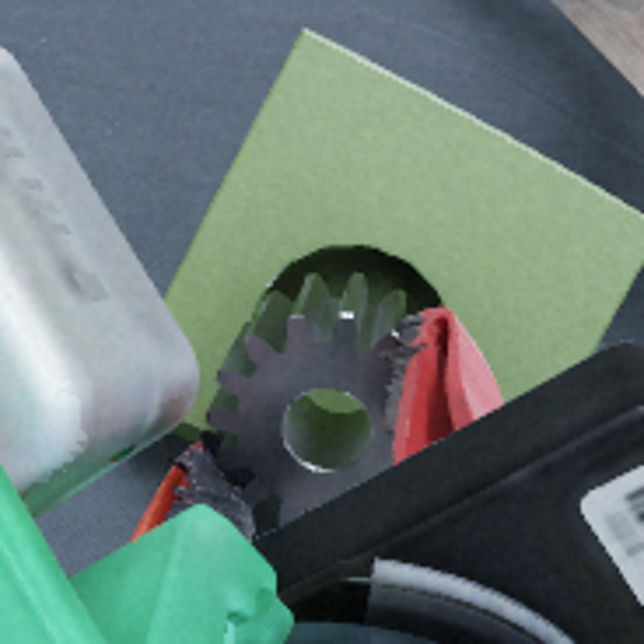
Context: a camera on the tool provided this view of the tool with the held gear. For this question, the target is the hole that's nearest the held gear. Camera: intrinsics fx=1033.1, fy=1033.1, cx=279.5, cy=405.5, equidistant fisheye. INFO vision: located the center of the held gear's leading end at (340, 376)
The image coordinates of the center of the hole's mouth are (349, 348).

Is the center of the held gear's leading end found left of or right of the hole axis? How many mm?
1.0 mm left

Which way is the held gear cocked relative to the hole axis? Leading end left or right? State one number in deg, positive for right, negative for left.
2

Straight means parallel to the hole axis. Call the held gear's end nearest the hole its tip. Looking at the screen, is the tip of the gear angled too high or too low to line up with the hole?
Too high

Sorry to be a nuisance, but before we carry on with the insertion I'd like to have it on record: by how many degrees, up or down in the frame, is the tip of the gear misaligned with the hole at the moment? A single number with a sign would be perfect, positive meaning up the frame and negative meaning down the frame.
+11°

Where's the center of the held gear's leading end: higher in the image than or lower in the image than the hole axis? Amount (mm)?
2.8 mm lower

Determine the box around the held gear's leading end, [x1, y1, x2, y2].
[234, 272, 450, 474]

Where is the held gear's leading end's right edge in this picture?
(450, 380)

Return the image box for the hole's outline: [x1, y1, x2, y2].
[248, 245, 454, 449]

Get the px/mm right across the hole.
4.8

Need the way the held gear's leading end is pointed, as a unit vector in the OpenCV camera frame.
[0.15, -0.39, 0.91]

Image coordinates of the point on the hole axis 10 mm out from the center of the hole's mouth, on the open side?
(347, 356)

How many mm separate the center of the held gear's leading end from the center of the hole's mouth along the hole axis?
Hard to tell when looking along the axis: roughly 8 to 30 mm. A look from the side would help.

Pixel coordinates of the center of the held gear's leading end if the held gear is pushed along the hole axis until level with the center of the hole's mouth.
(345, 361)
